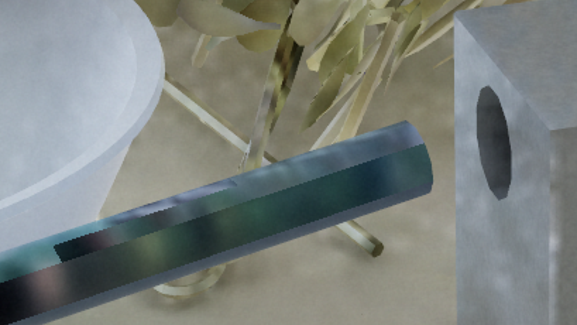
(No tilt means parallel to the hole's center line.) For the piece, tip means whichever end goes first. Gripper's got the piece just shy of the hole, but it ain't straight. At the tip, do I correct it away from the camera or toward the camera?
Toward
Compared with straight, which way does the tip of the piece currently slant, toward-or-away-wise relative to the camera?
Away from the camera
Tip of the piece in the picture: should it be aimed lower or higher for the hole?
lower
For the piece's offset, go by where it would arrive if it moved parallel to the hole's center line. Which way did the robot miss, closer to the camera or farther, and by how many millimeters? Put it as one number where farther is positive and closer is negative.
+4.9 mm
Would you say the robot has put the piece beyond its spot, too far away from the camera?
Yes
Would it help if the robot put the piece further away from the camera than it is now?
No
